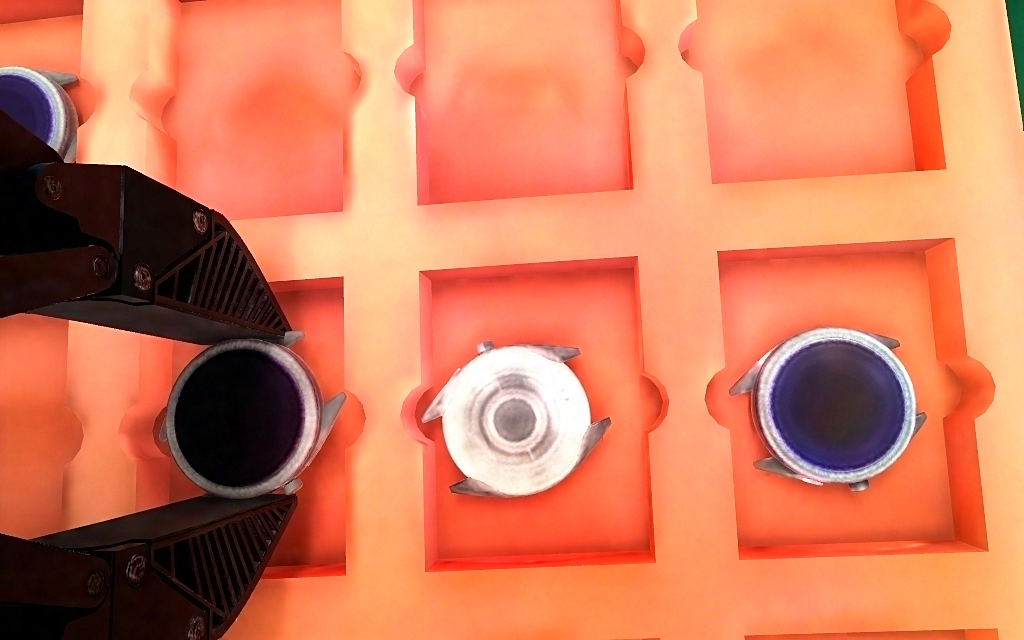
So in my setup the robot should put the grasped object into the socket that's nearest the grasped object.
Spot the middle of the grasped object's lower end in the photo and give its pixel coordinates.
x=256, y=416
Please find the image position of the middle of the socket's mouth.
x=240, y=428
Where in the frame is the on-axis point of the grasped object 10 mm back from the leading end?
x=238, y=417
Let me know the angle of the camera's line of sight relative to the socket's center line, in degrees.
27
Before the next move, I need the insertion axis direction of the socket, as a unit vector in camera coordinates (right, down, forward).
[0.10, 0.12, 0.99]
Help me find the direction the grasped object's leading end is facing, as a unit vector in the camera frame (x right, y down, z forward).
[0.09, 0.13, 0.99]
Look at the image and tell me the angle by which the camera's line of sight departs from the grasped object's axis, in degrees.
25
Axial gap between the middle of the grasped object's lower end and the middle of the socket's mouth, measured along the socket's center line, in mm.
1.6 mm
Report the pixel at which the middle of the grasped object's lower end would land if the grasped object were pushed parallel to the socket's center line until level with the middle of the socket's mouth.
x=258, y=416
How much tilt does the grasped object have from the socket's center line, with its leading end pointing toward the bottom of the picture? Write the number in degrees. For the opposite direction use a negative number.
1
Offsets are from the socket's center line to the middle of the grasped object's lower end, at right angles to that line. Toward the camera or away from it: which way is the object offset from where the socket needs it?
Toward
